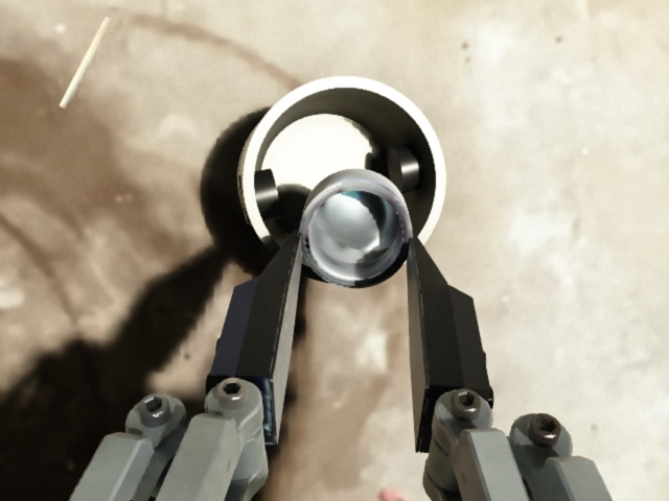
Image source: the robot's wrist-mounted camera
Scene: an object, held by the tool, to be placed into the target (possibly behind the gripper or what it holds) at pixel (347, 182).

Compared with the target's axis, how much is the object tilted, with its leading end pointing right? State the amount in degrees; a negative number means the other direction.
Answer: 13
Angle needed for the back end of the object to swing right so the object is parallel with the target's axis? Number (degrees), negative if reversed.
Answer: 13
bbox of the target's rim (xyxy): [253, 86, 436, 274]
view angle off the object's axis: 18 degrees
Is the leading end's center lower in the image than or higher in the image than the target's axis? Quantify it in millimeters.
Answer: lower, 10 mm
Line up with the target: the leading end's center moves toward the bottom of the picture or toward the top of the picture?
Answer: up
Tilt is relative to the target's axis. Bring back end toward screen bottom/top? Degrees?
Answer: Toward screen top, 13°
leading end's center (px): (355, 218)
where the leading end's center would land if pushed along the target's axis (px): (348, 216)
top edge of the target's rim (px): (347, 86)
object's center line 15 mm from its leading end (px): (354, 236)
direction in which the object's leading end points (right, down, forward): [0.05, -0.35, 0.93]
